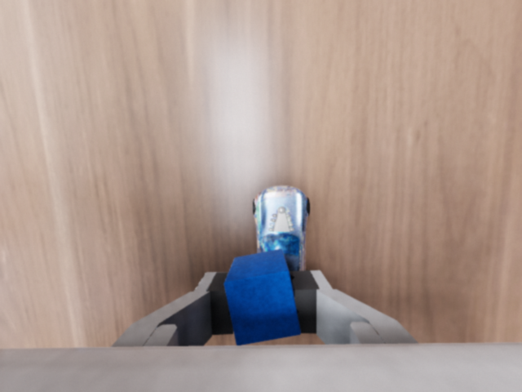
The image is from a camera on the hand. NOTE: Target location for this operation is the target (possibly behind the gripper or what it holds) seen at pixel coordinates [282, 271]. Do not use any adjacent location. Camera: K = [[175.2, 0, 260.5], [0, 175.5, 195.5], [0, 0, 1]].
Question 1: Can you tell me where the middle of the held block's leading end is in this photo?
(262, 276)
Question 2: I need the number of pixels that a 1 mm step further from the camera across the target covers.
1.7
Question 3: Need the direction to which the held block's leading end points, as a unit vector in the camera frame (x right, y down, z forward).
[0.01, -0.04, 1.00]
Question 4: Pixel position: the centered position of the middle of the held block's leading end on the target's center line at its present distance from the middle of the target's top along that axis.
(283, 279)
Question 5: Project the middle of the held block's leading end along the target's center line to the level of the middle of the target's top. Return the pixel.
(263, 268)
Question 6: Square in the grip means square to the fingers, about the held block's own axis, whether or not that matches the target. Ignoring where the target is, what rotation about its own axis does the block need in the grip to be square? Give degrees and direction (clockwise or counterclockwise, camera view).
10° clockwise
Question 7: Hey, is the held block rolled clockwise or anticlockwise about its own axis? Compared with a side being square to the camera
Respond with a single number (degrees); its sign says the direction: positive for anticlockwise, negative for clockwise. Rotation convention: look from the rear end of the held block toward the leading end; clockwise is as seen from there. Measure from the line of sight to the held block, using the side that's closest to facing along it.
11
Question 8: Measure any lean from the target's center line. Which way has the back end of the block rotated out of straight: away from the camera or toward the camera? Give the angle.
Toward the camera, 4°
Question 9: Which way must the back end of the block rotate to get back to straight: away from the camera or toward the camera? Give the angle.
Away from the camera, 4°
